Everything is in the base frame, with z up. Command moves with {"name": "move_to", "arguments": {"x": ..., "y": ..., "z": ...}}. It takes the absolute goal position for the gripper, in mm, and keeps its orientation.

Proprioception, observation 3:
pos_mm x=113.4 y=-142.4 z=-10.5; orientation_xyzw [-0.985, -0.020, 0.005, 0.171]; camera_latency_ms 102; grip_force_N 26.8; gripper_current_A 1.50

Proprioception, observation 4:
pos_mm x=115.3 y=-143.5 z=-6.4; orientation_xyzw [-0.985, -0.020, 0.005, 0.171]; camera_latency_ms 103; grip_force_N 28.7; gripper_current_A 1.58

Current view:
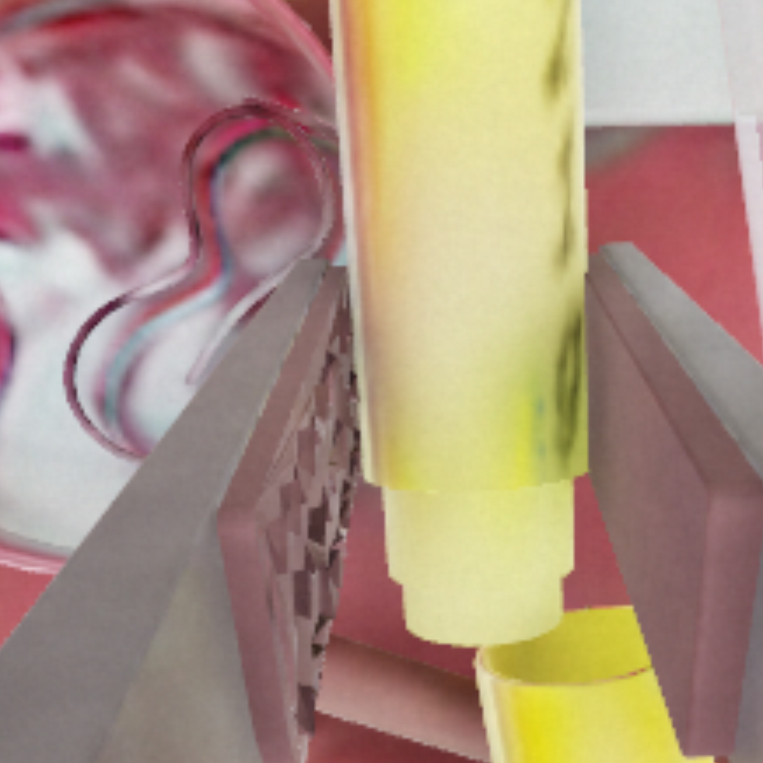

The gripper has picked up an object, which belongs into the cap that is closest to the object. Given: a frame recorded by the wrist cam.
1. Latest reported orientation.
[-0.985, -0.020, 0.005, 0.171]
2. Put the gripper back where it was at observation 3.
{"name": "move_to", "arguments": {"x": 113.4, "y": -142.4, "z": -10.5}}
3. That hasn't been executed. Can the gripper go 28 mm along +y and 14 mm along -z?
{"name": "move_to", "arguments": {"x": 115.3, "y": -115.5, "z": -20.4}}
